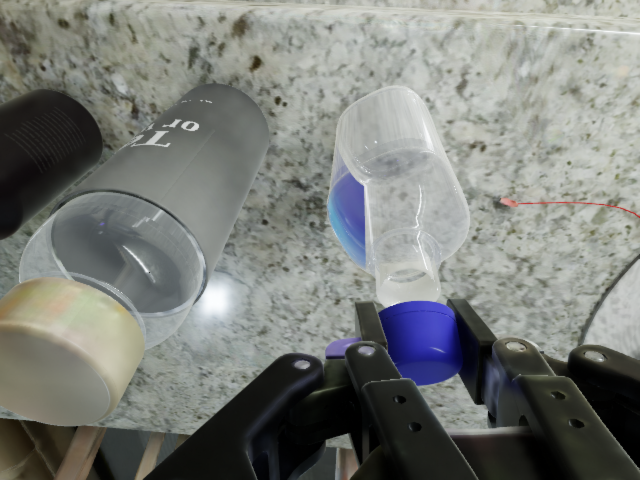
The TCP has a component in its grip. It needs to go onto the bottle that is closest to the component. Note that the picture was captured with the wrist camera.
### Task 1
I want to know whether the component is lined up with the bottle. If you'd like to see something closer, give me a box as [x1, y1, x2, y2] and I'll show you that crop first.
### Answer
[330, 220, 510, 400]
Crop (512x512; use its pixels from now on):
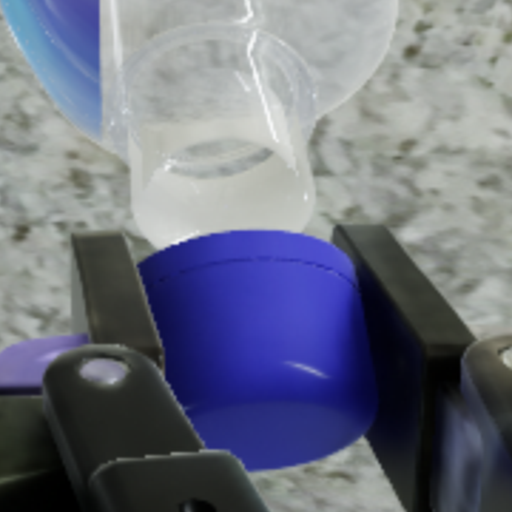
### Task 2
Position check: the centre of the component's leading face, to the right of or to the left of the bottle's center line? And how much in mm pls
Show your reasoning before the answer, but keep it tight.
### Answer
Leading end at [235, 286], bottle at [222, 201]
Gap along the axis ≈ 16.4 mm
Pushed straight on, it lands at [223, 202]
Its miss has a component of 0.2 px to the right
Scale that way ≈ 7.29 px/mm
Offset = 0.2 / 7.29 = 0.0 mm
=> 0.0 mm
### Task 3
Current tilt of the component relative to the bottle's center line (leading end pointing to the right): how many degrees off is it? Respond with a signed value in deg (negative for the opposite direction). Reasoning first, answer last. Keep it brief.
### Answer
Leading end at [235, 286]
10 mm back along its center line: [246, 359]
If it were straight, that would be at [243, 345]
The difference has a component of 1.0 px to the right
At about 8.3 px/mm, that's 1.0 / 8.3 = 0.1 mm
Its back end leans asin(0.1 / 10) = 1° that way, so its leading end points to the left
=> -1
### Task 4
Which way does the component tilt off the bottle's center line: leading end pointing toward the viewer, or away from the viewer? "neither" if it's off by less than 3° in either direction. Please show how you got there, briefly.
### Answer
If it were straight, the component would be seen about 45° from end-on
It's seen about 63° from end-on
Its back end leans 63 - 45 = 18° away from the viewer, so its leading end points toward the viewer
=> toward
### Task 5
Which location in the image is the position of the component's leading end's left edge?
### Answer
[119, 300]
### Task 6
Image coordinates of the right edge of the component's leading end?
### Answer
[354, 272]
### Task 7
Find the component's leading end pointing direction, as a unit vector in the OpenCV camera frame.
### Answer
[-0.01, -0.79, 0.62]
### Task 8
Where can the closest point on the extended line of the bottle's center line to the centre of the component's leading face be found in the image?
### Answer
[234, 285]
